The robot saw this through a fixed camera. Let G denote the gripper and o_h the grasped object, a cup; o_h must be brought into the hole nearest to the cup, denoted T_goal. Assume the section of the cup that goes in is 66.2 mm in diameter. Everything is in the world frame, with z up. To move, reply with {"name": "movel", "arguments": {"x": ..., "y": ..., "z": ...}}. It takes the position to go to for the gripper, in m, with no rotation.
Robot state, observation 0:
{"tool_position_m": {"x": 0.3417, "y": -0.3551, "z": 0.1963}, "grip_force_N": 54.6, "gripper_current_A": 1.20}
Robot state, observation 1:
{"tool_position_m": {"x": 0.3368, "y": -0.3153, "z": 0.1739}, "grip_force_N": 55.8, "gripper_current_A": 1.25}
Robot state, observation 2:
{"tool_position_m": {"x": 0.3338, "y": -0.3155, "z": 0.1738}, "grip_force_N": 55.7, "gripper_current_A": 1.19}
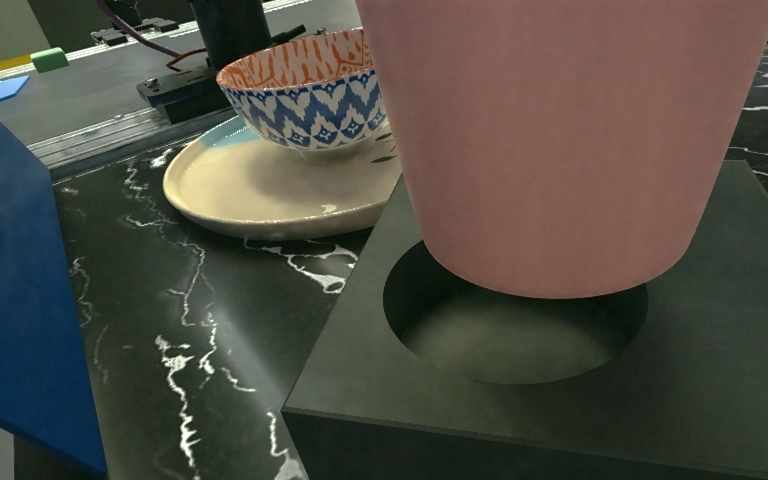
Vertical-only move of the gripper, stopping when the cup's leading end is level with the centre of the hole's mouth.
{"name": "movel", "arguments": {"x": 0.3338, "y": -0.3155, "z": 0.1535}}
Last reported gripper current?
1.19 A
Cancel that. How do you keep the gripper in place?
{"name": "movel", "arguments": {"x": 0.3338, "y": -0.3155, "z": 0.1738}}
